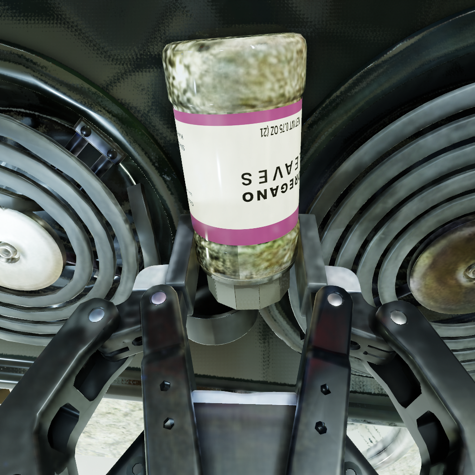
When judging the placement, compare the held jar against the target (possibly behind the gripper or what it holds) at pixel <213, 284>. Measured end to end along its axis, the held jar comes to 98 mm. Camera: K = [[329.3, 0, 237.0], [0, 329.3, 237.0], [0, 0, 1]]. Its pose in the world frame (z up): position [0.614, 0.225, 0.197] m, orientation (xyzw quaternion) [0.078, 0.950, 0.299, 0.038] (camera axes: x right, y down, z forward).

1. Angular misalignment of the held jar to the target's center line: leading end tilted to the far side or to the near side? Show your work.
If it were straight, the held jar would be seen about 48° from end-on
It's seen about 50° from end-on
Its tail end leans 50 - 48 = 2° to the far side, so its leading end points to the near side
So: Near side
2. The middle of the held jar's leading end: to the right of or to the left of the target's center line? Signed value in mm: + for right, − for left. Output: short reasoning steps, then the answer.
Leading end at (249, 281), target at (213, 284)
Gap along the axis ≈ 6.1 mm
Pushed straight in, it lands at (249, 290)
Its miss has a component of 35.3 px right
Scale that way ≈ 2.05 px/mm
Offset = 35.3 / 2.05 = 17.2 mm
So: 17.2
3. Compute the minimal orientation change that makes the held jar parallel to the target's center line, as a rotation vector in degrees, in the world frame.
[-3, 0, 0]
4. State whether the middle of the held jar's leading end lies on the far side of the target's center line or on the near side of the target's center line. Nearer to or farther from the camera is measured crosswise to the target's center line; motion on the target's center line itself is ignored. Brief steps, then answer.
Leading end at (249, 281), target at (213, 284)
Gap along the axis ≈ 6.1 mm
Pushed straight in, it lands at (249, 290)
Its miss has a component of 10.4 px to the near side
Scale that way ≈ 1.42 px/mm
Offset = 10.4 / 1.42 = 7.3 mm
So: Near side
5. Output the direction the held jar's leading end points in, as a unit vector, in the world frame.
[0.10, 0.99, 0.05]
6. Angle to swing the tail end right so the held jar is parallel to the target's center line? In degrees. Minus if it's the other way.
0
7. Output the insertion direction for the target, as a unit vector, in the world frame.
[0.10, 0.99, 0.00]
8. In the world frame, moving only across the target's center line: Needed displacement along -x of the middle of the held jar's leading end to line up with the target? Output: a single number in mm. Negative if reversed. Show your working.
Move right ≈ -17.3 mm, along [-0.99, 0.10, -0.12]
Move to the far side ≈ 7.3 mm, along [0.12, -0.01, -0.99]
x: -17.3 × -0.99 + 7.3 × 0.12 = 18.0 mm
So: -18.0
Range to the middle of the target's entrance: 16.6 cm
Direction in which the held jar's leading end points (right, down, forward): [0.07, 0.84, 0.53]
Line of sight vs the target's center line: 48°
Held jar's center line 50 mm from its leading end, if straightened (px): (242, 184)
